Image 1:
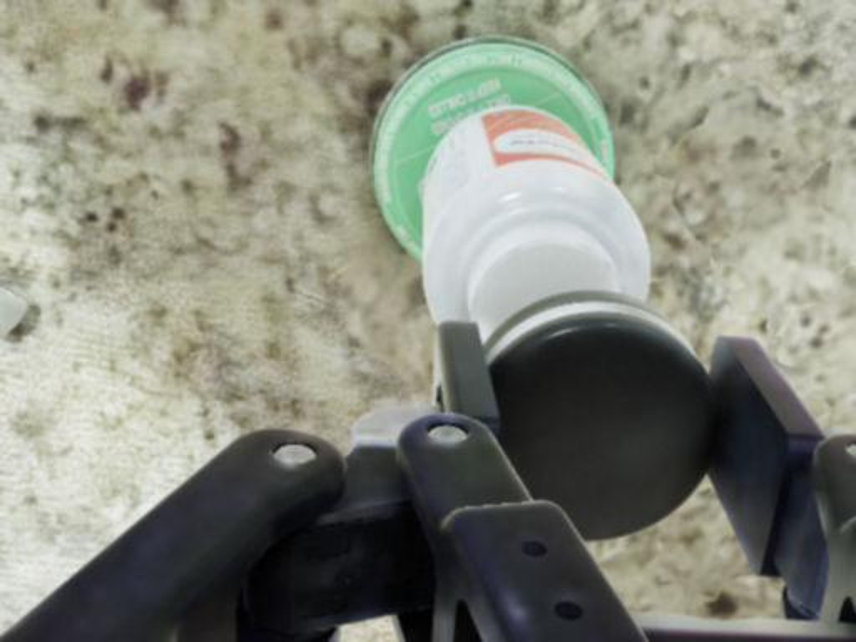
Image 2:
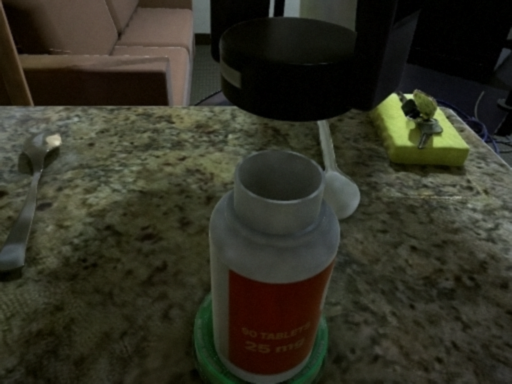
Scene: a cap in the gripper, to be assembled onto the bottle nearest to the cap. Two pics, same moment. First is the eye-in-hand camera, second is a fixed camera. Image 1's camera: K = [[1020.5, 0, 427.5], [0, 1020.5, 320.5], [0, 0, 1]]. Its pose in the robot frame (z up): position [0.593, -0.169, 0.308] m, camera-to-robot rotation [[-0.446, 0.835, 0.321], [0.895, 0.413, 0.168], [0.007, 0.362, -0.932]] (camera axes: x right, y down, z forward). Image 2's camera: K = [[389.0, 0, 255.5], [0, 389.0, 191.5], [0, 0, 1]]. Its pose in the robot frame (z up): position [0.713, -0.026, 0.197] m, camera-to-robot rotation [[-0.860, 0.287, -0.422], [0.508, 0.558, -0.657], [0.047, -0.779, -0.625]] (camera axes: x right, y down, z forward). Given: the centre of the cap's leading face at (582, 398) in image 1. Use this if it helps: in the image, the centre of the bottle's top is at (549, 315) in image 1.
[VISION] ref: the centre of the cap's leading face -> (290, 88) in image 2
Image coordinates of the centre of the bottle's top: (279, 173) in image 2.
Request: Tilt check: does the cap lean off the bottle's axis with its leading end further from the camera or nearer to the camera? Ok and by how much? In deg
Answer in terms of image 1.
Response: 1 degree nearer
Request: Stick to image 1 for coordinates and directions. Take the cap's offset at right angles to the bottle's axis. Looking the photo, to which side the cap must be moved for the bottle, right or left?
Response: Left
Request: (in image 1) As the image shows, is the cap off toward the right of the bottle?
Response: Yes
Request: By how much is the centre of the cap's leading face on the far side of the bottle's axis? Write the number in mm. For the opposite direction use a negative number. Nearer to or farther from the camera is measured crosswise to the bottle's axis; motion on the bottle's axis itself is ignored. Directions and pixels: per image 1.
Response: +3
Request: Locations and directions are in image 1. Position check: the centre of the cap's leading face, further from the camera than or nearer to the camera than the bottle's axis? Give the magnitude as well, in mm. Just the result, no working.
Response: 3 mm further
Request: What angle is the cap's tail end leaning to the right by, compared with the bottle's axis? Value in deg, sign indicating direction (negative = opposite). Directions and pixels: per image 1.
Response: -1
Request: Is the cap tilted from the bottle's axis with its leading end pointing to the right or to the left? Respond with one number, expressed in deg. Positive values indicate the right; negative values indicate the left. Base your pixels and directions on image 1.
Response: +1
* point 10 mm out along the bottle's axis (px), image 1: (555, 333)
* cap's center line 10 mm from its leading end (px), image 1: (591, 426)
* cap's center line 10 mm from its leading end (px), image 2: (293, 53)
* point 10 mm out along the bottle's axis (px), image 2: (282, 149)
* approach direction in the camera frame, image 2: [-0.05, 0.78, 0.63]
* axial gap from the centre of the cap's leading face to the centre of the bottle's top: 33 mm
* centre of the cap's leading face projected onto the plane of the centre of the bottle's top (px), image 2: (280, 179)
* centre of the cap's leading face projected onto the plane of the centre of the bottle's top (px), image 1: (557, 327)
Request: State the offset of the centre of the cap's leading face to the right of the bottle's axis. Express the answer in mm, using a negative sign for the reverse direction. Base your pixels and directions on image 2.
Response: 0
